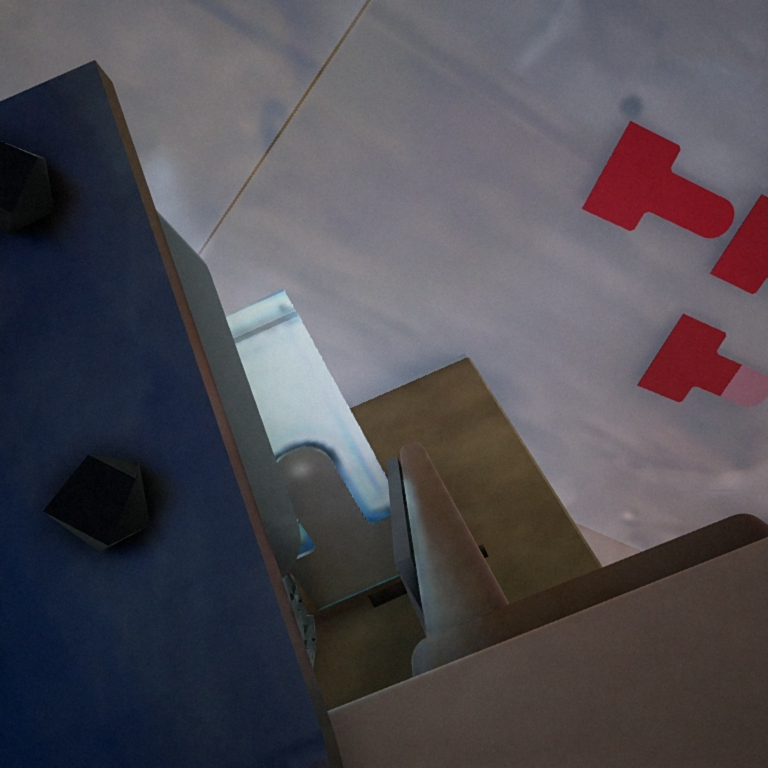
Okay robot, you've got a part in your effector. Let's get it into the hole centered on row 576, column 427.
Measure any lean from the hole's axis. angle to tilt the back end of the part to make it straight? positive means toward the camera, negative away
-12.6°

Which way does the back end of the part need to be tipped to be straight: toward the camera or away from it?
The back end needs to be tipped away from the camera.

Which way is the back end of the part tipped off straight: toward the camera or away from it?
The back end is tipped toward the camera.

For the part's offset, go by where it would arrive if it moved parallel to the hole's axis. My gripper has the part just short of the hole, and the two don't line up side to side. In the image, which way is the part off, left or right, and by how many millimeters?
Left, 9.0 mm

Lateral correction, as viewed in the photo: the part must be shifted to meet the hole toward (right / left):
Right
